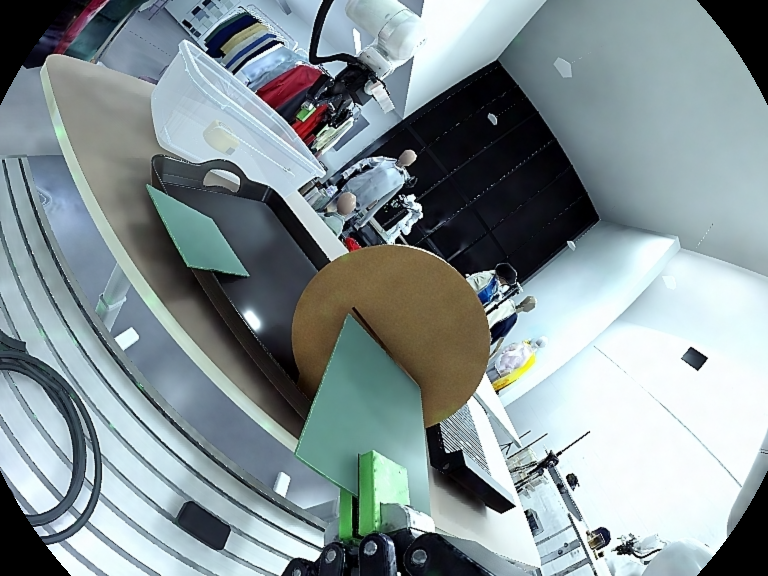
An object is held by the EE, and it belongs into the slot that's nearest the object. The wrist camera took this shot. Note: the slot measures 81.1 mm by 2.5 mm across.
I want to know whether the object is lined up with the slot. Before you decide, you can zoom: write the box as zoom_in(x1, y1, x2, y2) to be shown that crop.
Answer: zoom_in(220, 170, 490, 440)
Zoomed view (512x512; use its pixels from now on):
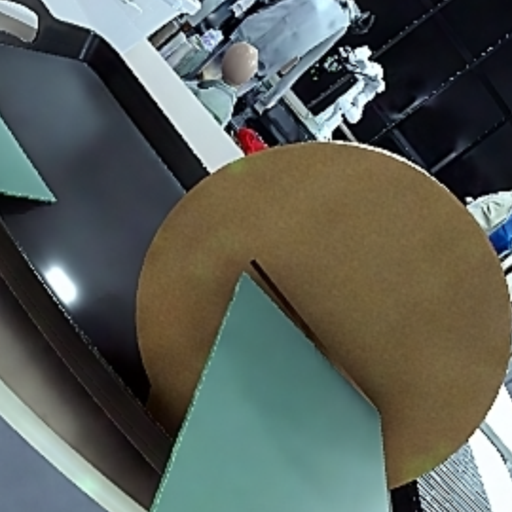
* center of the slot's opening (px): (317, 341)
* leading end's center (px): (314, 348)
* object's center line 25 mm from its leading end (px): (311, 386)
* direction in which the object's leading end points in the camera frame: [0.04, -0.32, 0.95]
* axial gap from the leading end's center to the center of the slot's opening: 8 mm
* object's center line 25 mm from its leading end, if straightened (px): (305, 375)
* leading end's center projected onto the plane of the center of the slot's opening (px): (317, 341)

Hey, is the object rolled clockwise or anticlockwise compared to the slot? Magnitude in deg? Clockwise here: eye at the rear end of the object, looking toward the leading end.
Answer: 1° anticlockwise

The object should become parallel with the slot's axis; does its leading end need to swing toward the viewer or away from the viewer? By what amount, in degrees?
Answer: 8° away

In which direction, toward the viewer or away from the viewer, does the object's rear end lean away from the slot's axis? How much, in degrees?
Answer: 8° away
